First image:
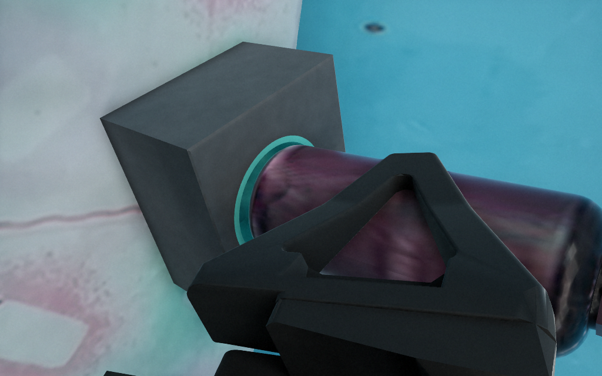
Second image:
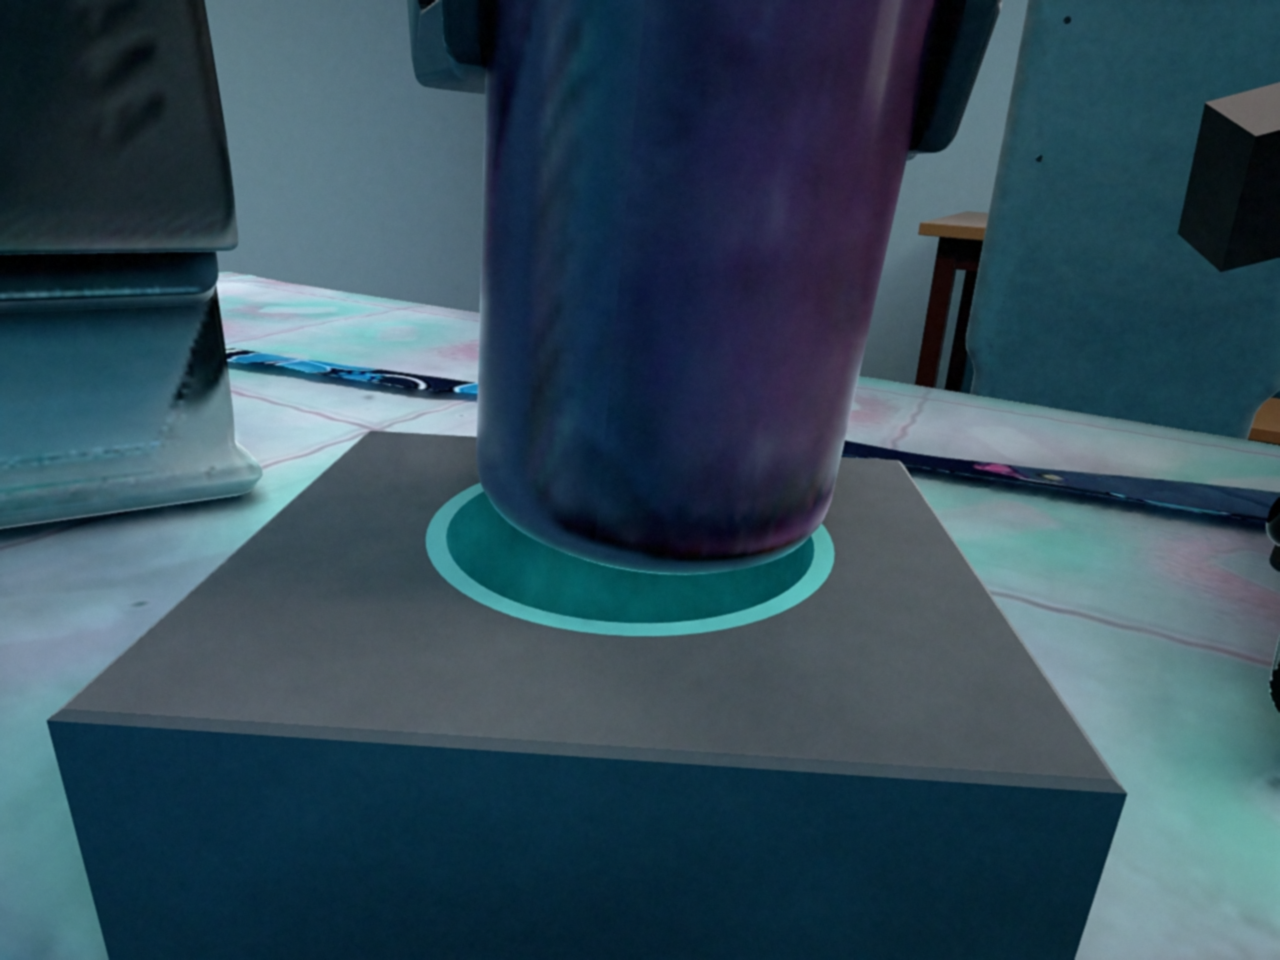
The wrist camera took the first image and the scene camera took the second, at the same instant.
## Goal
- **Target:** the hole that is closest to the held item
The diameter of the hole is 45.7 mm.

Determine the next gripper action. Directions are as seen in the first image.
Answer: Swing the held item's back end 5° toward the bottom of the picture, pivoting on its leading end. Shift the held item 3.1 mm to the far side. Then slide it straight in.
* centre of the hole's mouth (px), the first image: x=282, y=199
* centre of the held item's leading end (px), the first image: x=284, y=200
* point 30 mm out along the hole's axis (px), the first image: x=345, y=223
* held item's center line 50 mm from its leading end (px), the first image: x=403, y=233
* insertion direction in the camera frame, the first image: [-0.76, -0.27, 0.59]
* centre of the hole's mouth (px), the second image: x=631, y=528
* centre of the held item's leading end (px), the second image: x=650, y=498
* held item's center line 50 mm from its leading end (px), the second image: x=703, y=63
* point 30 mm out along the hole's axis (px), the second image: x=641, y=288
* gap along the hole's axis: 3.4 mm
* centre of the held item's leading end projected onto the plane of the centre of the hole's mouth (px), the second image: x=649, y=522
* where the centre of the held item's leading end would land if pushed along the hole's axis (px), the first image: x=277, y=198
